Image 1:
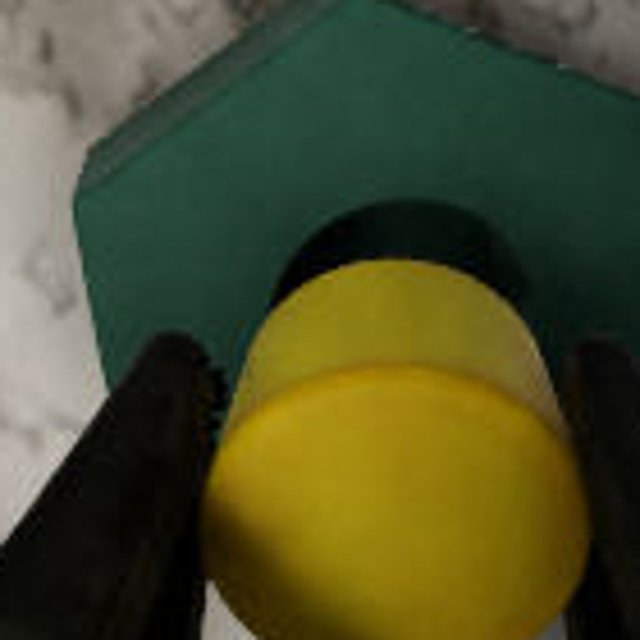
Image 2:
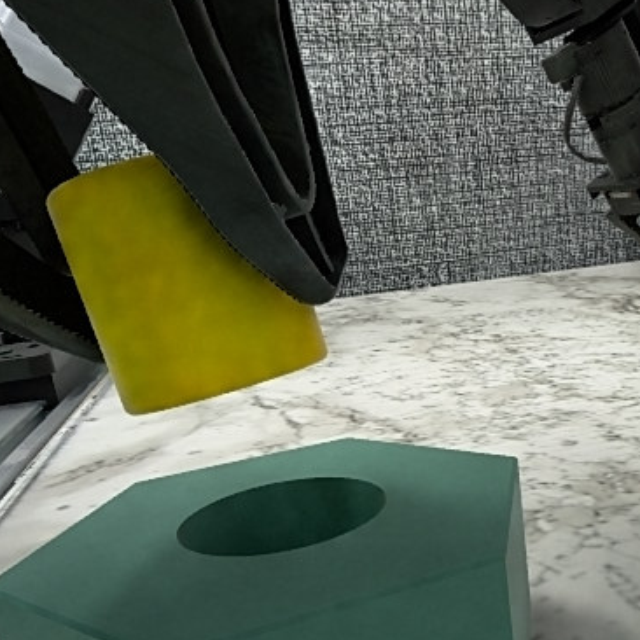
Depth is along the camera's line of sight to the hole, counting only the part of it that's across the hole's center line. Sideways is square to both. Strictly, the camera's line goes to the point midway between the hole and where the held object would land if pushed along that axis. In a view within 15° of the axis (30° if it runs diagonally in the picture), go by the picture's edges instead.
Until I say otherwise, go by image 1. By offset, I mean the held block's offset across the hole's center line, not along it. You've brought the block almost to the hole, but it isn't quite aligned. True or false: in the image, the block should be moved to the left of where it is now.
False
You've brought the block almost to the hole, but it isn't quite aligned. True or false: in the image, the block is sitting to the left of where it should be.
True
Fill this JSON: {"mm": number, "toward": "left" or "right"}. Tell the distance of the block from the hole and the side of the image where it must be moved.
{"mm": 4.3, "toward": "right"}
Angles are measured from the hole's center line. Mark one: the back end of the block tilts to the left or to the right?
left
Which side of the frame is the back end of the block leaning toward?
Left
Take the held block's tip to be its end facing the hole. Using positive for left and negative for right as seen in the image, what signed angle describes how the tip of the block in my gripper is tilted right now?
-9°
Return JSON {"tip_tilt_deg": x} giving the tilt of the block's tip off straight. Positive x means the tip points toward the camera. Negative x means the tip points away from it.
{"tip_tilt_deg": -6}
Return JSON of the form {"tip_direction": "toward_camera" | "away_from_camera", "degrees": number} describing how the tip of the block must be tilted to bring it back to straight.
{"tip_direction": "toward_camera", "degrees": 6}
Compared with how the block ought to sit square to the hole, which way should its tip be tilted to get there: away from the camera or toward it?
Toward it
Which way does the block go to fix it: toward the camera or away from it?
Away from the camera, 2.3 mm.
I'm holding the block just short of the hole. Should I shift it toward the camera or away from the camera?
I should shift it away from the camera.
